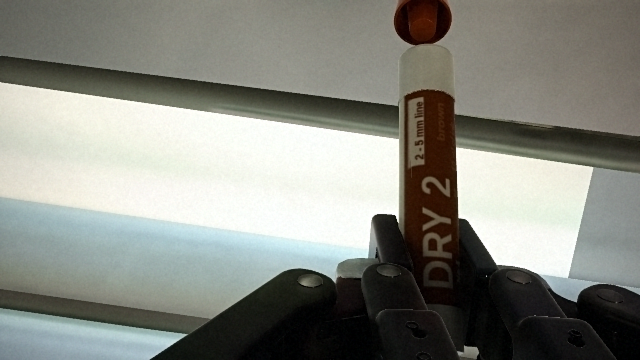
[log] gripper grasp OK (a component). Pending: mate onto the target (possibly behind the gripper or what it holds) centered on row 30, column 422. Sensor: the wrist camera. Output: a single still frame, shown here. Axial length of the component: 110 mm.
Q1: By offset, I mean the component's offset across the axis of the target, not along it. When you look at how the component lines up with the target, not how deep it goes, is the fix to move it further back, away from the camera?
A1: No
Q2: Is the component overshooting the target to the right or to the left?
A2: right
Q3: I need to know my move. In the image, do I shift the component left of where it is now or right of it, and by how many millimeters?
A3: Left of it, 0.7 mm
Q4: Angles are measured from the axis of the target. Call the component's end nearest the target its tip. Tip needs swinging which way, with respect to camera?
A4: Away from the camera.
